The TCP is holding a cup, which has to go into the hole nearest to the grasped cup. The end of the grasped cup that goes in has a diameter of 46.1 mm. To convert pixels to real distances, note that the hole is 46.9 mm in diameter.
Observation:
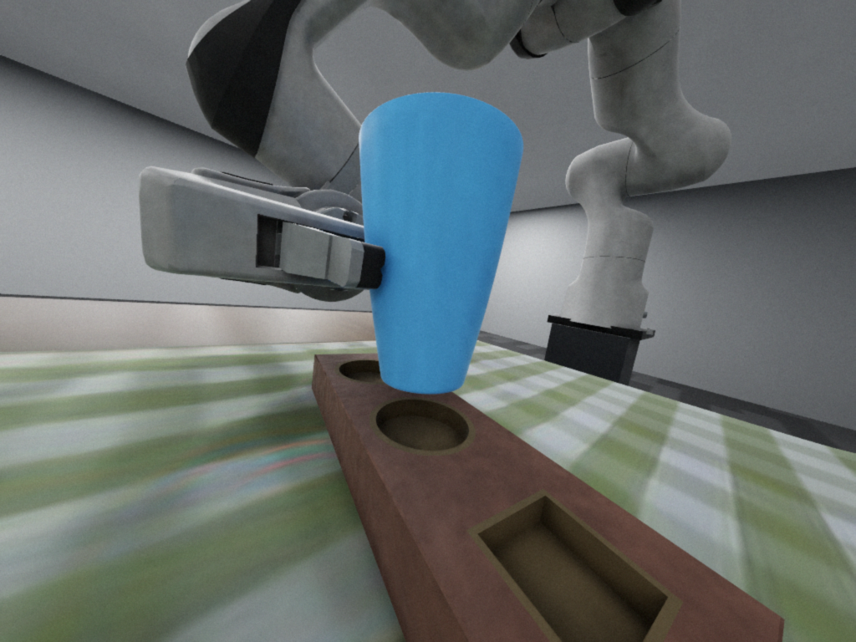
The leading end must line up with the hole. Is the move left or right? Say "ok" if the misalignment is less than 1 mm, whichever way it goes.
Right

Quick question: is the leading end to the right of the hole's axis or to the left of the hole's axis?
Left

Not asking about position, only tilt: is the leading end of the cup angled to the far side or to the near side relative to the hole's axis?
Near side

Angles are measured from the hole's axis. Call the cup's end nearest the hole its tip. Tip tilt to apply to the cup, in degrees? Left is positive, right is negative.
+4°

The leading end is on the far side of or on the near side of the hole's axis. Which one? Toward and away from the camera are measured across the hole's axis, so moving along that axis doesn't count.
Far side

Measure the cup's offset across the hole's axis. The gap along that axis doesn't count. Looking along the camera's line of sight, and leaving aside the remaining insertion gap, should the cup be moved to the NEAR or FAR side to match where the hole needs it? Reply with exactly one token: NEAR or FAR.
NEAR

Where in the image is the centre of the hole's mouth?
(422, 420)

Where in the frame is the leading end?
(422, 379)

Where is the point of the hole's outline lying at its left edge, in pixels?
(377, 413)

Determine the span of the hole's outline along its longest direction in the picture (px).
94 px

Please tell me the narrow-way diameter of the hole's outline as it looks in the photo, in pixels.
49 px

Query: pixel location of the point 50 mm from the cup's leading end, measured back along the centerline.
(430, 282)

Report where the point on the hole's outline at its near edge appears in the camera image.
(419, 449)

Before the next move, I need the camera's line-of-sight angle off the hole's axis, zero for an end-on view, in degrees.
61 deg

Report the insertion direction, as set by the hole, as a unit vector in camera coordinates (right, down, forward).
[-0.14, 0.98, 0.13]

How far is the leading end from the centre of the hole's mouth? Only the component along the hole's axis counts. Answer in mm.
19.3 mm

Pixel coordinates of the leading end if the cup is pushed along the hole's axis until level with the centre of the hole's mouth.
(417, 414)
